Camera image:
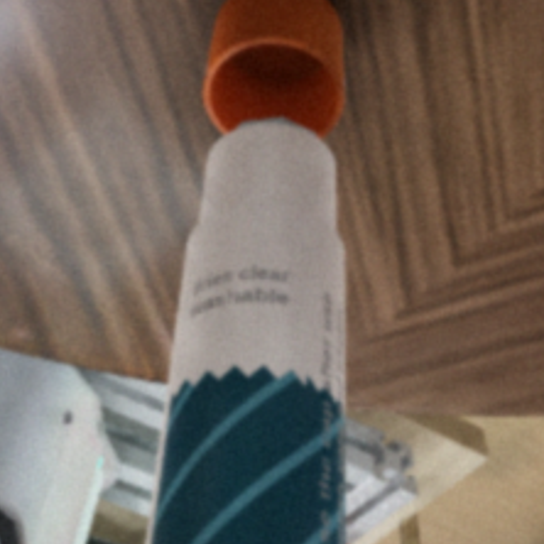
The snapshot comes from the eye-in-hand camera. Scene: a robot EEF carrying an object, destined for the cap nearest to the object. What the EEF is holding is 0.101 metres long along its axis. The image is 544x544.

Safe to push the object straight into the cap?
Not yet. Swing the object's tail end 8° towards the camera, pivoting on its leading end. Move the object 0.5 mm left and 6.9 mm towards the camera. Then slide it straight in.

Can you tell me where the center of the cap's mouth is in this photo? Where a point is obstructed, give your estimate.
[274, 98]

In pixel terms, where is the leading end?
[272, 153]

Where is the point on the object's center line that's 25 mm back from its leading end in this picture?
[265, 262]

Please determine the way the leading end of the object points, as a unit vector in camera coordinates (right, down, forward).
[-0.02, -0.72, 0.69]

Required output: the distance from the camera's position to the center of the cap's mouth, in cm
18.1 cm

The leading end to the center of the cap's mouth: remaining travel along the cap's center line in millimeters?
7.7 mm

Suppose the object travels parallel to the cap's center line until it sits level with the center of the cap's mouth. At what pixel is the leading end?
[274, 127]

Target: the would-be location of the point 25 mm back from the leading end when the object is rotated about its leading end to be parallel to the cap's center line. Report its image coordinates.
[266, 248]
